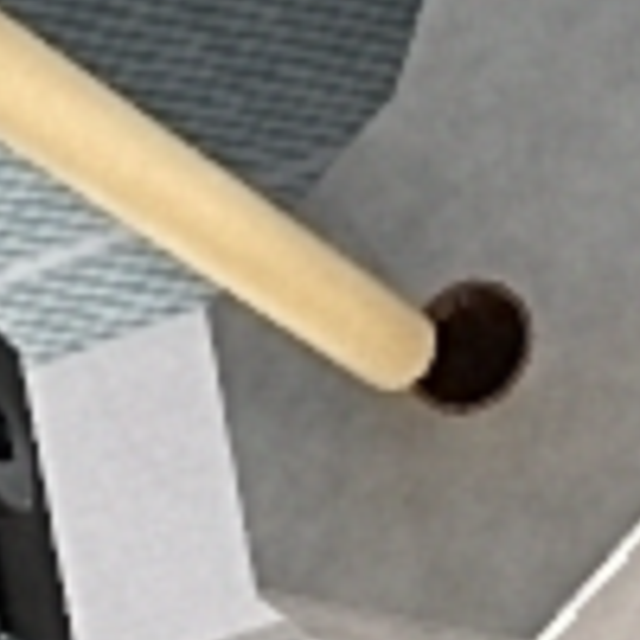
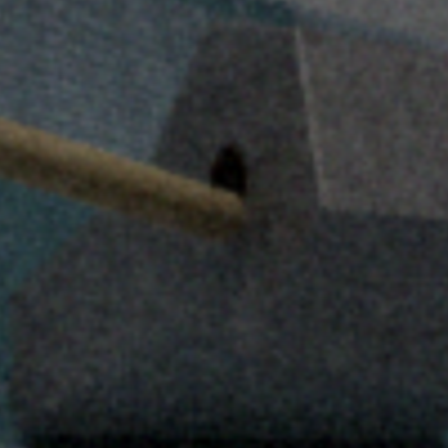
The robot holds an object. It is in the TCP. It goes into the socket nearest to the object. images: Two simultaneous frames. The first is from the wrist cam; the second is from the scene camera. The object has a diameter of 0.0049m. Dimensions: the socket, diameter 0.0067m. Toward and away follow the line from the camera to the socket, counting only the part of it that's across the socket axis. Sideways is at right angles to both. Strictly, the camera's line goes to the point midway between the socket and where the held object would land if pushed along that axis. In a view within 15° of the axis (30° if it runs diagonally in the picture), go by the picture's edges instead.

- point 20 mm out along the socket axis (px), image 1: (285, 191)

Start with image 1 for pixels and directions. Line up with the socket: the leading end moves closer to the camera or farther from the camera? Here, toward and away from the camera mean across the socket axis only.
closer

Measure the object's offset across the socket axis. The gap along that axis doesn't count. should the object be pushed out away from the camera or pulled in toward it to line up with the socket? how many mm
pulled in toward the camera, 3.3 mm
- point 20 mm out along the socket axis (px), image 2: (32, 165)
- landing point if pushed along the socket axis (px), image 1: (399, 350)

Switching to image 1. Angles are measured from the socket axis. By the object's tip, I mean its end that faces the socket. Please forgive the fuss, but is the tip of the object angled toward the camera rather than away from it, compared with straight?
No

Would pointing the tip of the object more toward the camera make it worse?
No
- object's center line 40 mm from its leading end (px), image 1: (80, 130)
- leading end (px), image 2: (232, 220)
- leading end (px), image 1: (395, 346)

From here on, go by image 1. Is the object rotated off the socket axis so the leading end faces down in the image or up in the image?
up

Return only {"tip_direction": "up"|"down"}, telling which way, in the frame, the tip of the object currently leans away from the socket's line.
{"tip_direction": "up"}
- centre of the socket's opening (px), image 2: (227, 184)
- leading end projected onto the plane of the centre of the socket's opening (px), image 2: (236, 221)
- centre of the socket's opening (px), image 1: (468, 346)
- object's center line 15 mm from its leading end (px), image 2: (95, 177)

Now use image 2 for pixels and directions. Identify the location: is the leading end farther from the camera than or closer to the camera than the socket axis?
closer

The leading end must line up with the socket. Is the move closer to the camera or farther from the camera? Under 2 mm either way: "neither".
farther
